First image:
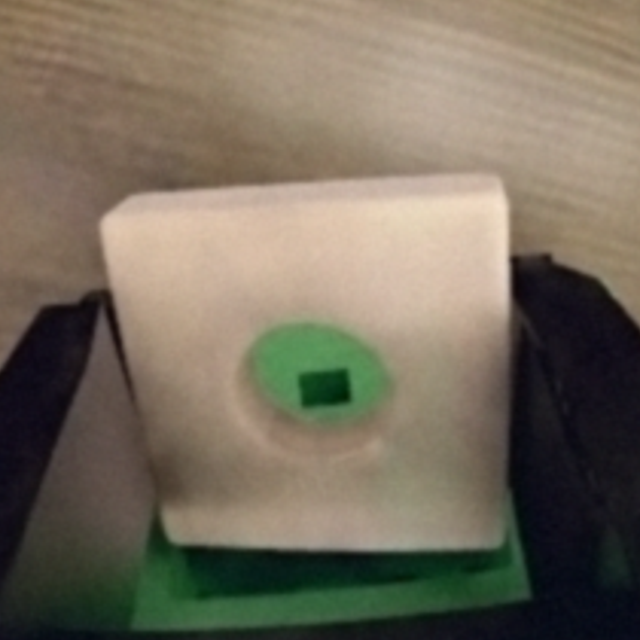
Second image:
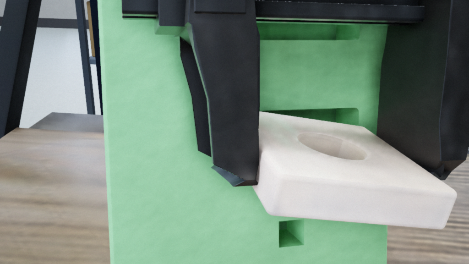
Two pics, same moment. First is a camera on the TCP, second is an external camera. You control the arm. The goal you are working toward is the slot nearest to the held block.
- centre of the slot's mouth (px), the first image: (337, 552)
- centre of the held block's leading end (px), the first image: (334, 530)
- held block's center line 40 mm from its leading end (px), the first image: (299, 230)
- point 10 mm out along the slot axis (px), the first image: (331, 505)
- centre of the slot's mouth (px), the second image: (291, 129)
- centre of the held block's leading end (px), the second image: (296, 131)
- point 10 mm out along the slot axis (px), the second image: (303, 132)
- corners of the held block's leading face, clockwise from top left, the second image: (230, 105), (364, 125), (355, 155), (223, 138)
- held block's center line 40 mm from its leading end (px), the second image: (360, 195)
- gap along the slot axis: 4 mm
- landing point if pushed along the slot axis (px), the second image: (291, 130)
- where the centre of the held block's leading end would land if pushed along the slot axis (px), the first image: (337, 550)
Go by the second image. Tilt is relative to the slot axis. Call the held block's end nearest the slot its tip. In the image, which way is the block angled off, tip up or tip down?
Tip up
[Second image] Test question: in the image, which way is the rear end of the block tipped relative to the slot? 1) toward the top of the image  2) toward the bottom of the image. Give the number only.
2
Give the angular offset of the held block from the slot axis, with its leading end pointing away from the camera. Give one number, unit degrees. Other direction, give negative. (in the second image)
-4.3
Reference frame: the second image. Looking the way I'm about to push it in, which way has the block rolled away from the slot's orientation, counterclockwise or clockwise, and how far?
Clockwise, 10.3°.
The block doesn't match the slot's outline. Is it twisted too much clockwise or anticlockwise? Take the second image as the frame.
clockwise
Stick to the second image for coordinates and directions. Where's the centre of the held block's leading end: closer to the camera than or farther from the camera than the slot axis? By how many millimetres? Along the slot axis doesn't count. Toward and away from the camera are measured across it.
0 mm
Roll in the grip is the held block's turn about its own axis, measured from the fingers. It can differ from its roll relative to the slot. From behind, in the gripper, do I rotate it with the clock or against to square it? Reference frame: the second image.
against
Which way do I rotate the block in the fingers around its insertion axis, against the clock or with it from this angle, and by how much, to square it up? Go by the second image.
Against the clock, 9.6°
